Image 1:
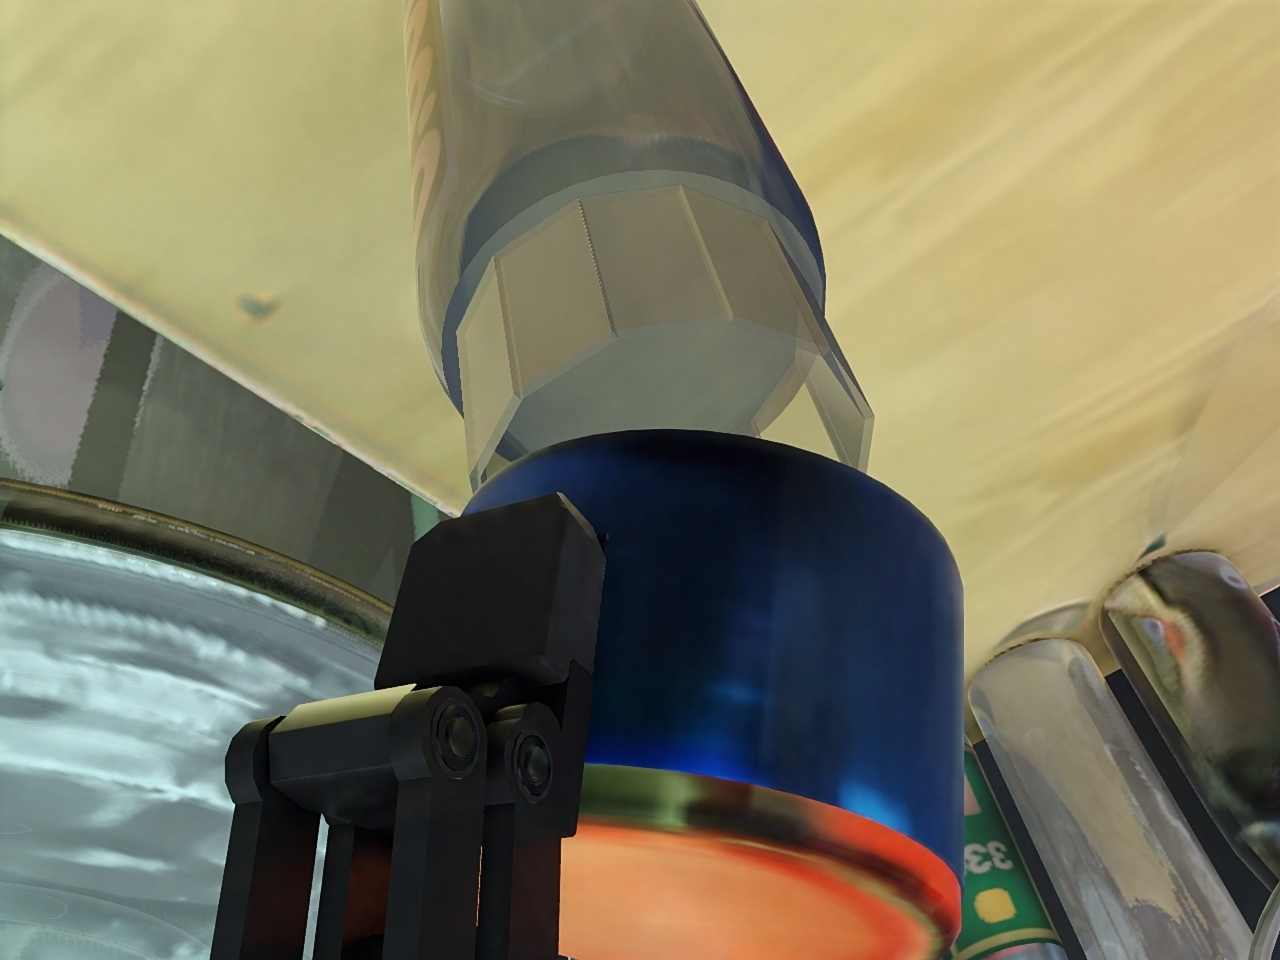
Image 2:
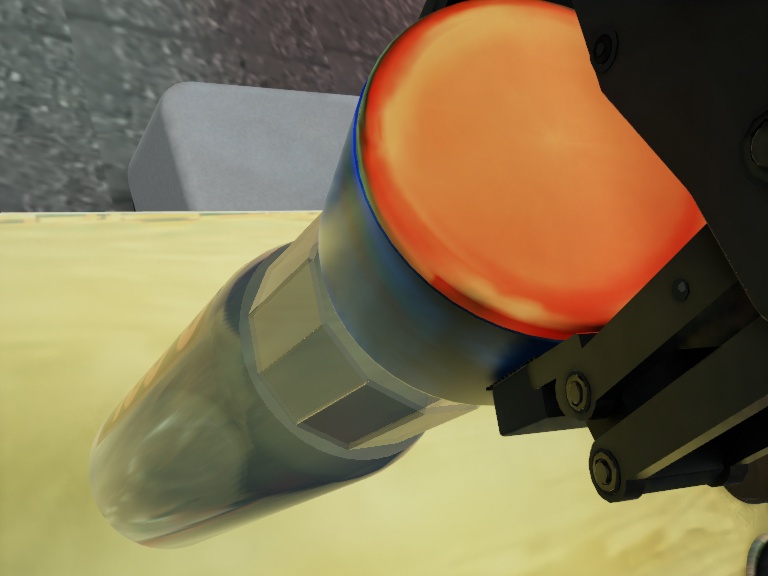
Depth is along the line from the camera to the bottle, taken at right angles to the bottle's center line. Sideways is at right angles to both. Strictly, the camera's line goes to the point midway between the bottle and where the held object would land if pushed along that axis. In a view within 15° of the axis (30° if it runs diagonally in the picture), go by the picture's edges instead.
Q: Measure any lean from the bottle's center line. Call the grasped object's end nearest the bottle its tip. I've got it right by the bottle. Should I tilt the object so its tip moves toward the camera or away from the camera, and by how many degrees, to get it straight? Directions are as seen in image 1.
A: Tip away from the camera, 7°
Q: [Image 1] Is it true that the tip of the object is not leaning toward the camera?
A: No
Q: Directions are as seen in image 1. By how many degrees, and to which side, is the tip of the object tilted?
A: 20° to the right
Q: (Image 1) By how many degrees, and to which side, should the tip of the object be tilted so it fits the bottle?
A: 20° to the left
